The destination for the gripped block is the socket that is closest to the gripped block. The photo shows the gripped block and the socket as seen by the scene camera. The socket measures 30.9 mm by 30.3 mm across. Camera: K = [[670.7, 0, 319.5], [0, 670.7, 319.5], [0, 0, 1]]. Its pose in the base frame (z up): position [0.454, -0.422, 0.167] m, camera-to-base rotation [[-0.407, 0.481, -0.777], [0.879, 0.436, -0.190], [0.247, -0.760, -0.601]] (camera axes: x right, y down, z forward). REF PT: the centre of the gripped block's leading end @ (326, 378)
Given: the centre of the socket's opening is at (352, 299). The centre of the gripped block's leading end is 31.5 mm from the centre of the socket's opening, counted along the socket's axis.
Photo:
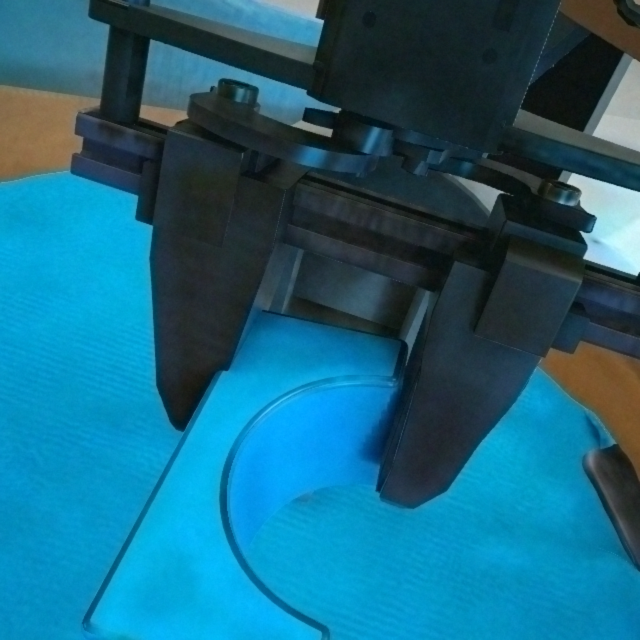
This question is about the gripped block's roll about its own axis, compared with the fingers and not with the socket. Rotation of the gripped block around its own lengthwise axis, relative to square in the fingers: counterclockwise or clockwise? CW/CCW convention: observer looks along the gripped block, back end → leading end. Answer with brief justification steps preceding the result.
Across its leading end, its midline runs from (254, 361) to (401, 395)
Square in the fingers, that would run from (254, 353) to (398, 403)
So it's rolled about 9° counterclockwise
Answer: Counterclockwise
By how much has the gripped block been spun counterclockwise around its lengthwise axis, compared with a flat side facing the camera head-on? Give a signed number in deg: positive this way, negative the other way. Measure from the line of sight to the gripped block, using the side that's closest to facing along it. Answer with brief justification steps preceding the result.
Across its leading end, its midline runs from (254, 361) to (401, 395)
Square to the camera, that would run from (254, 351) to (397, 405)
So it's rolled about 12° counterclockwise
Answer: 12
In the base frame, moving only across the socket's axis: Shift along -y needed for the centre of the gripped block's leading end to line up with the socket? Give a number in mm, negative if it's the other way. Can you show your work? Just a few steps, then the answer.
Move right ≈ 0.6 mm, along [-0.23, 0.97, 0.04]
Move farther from the camera ≈ 2.1 mm, along [-0.01, 0.04, -1.00]
y: 0.6 × 0.97 + 2.1 × 0.04 = 0.7 mm
Answer: -0.7
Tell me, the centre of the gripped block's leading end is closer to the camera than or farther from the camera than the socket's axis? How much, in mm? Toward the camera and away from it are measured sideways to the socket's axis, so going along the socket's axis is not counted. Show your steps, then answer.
Leading end at (326, 378), socket at (352, 299)
Gap along the axis ≈ 31.5 mm
Pushed straight in, it lands at (351, 291)
Its miss has a component of 7.3 px closer to the camera
Scale that way ≈ 3.57 px/mm
Offset = 7.3 / 3.57 = 2.0 mm
Answer: Closer, 2.0 mm
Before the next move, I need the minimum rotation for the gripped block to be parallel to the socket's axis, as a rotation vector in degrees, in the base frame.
[2, -7, 3]
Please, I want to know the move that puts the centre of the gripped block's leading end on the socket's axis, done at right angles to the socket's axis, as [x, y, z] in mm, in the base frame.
[-0.2, 0.7, -2.0]
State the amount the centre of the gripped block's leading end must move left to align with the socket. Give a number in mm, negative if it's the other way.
-0.6
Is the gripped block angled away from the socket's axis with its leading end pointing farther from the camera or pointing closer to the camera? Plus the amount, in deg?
Closer, 7 deg
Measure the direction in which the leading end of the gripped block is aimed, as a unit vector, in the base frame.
[-0.98, -0.18, 0.12]
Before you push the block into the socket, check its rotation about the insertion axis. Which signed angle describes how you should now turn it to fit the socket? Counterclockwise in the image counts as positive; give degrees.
-11°
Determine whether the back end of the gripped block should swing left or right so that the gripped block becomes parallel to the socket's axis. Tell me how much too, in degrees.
Right, 3 deg
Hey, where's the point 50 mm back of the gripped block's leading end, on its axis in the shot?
(232, 629)
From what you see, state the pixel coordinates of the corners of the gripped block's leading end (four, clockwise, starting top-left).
(251, 303), (410, 337), (392, 444), (256, 411)
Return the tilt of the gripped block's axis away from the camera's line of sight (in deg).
48 deg
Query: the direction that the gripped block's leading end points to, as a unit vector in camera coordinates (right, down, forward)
[0.27, -0.64, 0.72]
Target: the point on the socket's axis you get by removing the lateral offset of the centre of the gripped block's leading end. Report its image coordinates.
(326, 386)
